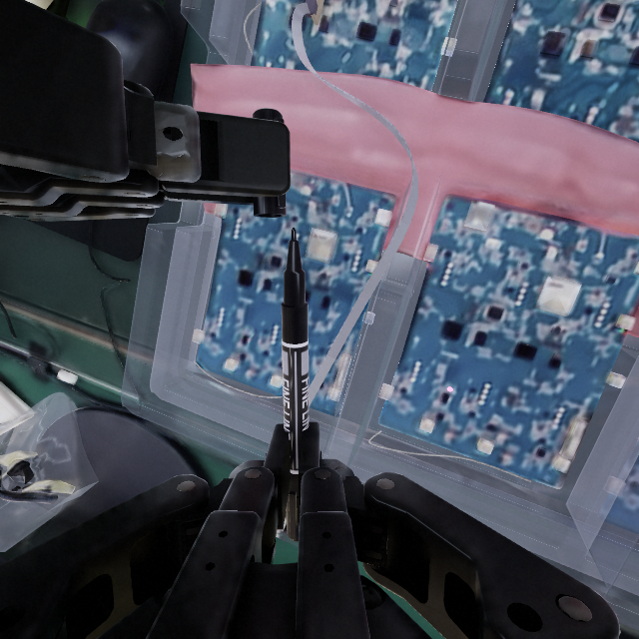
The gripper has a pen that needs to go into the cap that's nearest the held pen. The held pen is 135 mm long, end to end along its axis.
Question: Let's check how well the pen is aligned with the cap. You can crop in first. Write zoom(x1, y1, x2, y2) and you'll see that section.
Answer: zoom(220, 190, 360, 330)
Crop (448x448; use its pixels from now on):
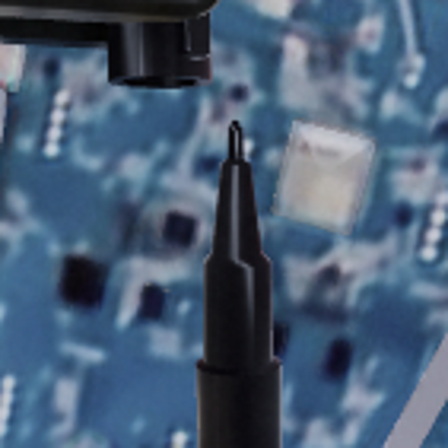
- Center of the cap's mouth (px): x=160, y=81
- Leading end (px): x=235, y=119
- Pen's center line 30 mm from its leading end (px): x=238, y=393
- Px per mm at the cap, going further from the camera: 1.3
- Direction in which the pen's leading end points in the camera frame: [0.01, -0.94, -0.33]
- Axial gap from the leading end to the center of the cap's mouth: 4 mm
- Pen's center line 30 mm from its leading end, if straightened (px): x=235, y=405
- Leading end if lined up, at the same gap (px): x=161, y=121
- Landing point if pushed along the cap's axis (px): x=235, y=79

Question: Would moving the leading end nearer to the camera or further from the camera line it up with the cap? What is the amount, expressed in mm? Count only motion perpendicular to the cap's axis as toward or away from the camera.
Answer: Unclear from this view: somewhere between 1 mm further and 12 mm further. A closer look or another angle would help.

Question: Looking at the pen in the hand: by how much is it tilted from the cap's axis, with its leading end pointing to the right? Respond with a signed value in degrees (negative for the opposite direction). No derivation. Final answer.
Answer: -1

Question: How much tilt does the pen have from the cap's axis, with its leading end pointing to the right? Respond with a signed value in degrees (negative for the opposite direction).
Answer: -1

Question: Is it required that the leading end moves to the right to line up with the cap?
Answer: No

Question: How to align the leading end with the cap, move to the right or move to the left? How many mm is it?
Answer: Left, 8 mm

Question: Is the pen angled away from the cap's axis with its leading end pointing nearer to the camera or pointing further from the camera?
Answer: Nearer

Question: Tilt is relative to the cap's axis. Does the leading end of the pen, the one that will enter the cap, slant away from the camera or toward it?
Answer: toward
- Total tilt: 12 deg
